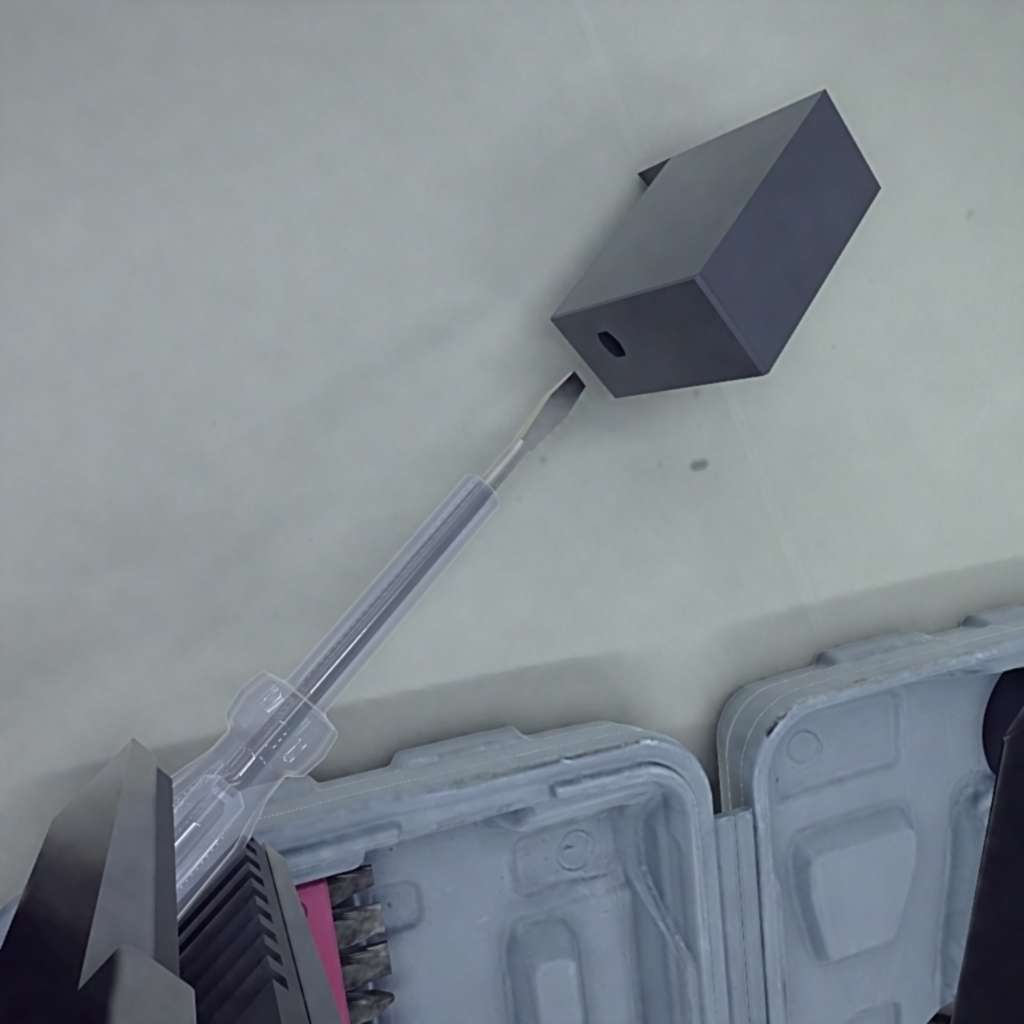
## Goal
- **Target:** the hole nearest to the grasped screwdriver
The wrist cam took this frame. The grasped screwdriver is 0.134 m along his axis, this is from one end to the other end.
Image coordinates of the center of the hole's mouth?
(611, 344)

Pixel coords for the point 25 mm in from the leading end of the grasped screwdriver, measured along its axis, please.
(474, 500)

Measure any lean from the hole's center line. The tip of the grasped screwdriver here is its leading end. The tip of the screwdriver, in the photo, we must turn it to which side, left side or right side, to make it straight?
left

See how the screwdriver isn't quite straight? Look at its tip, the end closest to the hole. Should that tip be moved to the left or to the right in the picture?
Left

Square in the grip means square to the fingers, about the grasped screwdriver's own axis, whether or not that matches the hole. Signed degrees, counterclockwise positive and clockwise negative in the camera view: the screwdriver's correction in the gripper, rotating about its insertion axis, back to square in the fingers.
8°

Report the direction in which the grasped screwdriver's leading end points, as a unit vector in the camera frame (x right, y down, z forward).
[0.60, -0.72, 0.35]

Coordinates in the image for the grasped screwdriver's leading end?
(579, 378)

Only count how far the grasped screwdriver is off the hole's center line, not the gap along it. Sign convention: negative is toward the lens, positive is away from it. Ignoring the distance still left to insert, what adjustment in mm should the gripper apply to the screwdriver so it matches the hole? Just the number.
-2

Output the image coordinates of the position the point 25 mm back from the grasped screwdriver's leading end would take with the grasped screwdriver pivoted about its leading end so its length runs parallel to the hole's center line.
(486, 507)

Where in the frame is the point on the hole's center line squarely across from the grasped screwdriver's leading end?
(589, 375)

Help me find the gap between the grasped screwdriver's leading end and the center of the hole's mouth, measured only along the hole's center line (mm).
7

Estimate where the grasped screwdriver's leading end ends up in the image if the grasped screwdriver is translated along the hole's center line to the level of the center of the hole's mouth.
(601, 347)
